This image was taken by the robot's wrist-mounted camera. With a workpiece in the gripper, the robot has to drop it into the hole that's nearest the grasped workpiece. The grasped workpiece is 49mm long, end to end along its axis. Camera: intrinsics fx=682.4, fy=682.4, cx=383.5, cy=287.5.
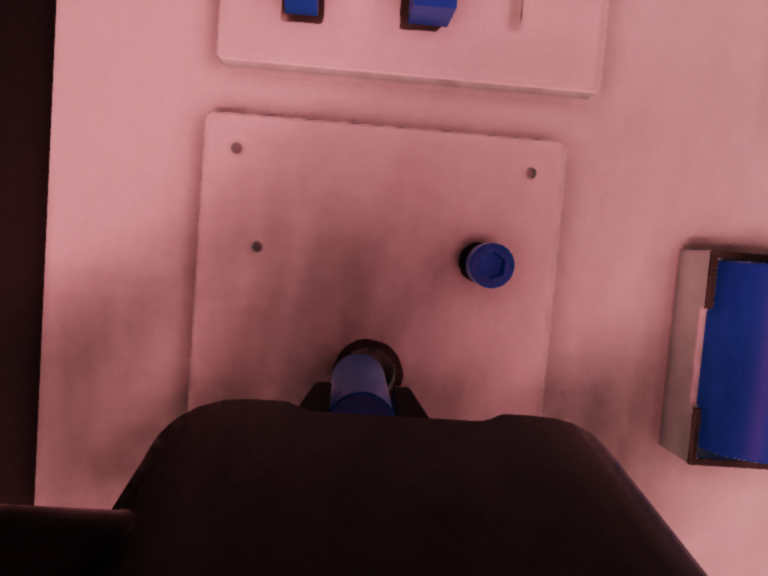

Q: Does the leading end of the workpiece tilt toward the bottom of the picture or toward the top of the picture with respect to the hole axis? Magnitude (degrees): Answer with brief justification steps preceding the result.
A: Leading end at (358, 378)
30 mm back along its center line: (359, 404)
If it were straight, that would be at (360, 402)
The difference has a component of 1.6 px toward the bottom of the picture
At about 3.8 px/mm, that's 1.6 / 3.8 = 0.4 mm
Its back end leans asin(0.4 / 30) = 1° that way, so its leading end points toward the top of the picture
Answer: 1 deg up
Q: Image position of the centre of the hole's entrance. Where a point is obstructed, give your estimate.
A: (368, 374)
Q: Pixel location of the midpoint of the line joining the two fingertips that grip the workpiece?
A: (355, 398)
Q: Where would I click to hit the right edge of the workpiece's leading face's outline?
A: (384, 378)
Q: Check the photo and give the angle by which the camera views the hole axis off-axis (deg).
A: 12
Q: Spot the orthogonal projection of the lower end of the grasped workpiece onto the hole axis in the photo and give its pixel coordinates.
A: (368, 378)
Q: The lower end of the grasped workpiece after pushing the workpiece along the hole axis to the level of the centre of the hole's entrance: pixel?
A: (358, 374)
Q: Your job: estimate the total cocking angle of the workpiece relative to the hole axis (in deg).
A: 1
